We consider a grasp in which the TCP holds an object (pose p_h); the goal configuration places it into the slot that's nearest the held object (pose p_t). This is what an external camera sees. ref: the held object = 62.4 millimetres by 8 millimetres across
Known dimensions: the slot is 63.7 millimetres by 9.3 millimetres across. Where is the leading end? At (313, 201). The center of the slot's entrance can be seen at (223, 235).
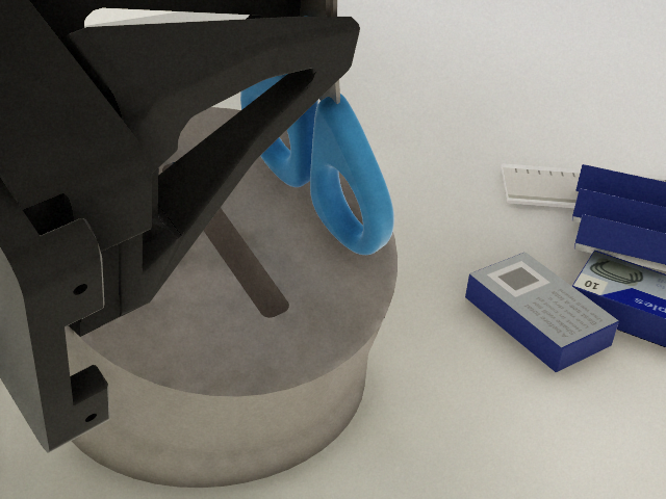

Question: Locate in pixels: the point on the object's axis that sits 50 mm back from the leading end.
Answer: (316, 94)

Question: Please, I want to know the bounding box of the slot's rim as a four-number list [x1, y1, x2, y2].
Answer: [162, 160, 288, 316]

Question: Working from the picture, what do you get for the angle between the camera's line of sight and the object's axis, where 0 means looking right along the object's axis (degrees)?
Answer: 33.3°

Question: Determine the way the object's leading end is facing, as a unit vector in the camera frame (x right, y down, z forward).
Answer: [-0.03, 0.51, 0.86]

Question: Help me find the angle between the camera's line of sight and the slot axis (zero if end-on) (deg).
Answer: 37.9°

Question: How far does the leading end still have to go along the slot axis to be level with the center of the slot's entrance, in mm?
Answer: 11.8 mm

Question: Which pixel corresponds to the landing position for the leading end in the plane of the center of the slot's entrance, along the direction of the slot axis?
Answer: (306, 225)

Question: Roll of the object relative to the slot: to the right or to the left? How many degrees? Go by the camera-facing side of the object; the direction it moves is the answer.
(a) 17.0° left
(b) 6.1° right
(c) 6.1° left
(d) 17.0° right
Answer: b

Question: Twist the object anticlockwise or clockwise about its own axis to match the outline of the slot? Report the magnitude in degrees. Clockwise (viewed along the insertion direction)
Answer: clockwise, 6.1°

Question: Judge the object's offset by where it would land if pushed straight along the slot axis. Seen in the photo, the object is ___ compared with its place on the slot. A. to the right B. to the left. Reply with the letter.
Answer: A

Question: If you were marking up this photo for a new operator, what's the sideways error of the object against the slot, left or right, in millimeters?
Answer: Right, 24.0 mm

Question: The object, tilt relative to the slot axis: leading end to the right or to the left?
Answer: right

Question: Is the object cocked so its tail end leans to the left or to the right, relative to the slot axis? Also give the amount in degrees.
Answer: left, 8.6°

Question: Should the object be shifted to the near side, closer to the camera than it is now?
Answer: Yes

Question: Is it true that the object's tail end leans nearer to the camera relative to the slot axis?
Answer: yes

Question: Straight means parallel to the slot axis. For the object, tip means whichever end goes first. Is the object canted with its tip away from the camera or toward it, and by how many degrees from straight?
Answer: Tip away from the camera, 8.2°

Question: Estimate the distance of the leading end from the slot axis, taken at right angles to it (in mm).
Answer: 26.6 mm
